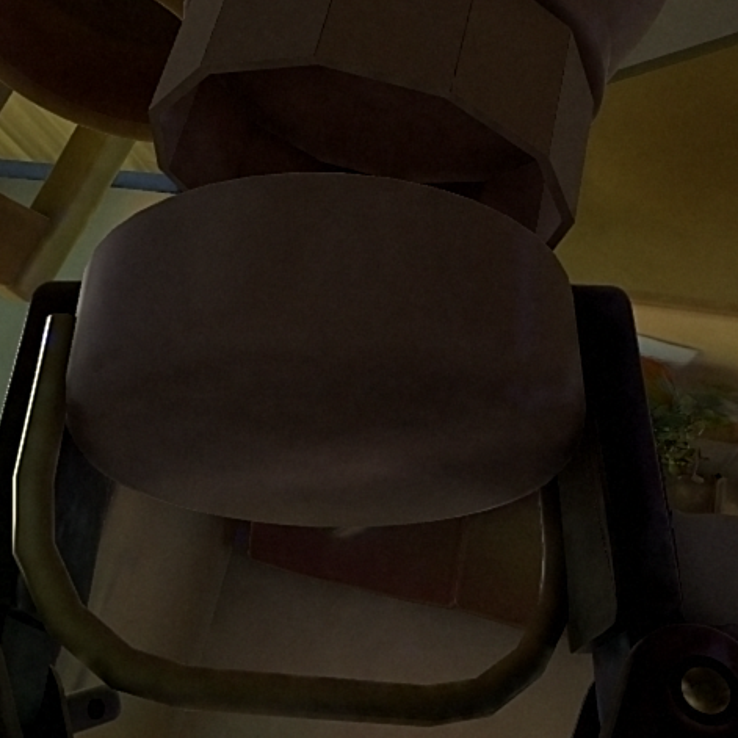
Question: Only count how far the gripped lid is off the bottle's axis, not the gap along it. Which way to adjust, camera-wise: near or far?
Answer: Near.
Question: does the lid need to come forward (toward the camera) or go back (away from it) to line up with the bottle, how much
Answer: forward, 6.7 mm
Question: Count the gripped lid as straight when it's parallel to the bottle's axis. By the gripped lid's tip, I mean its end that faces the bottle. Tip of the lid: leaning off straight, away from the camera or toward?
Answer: Away
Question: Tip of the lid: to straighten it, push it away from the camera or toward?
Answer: Toward
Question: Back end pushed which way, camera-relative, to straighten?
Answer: Away from the camera.
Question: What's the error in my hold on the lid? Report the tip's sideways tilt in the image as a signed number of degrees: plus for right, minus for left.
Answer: -12°
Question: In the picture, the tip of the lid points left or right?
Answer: left
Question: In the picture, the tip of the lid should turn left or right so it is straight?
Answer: right
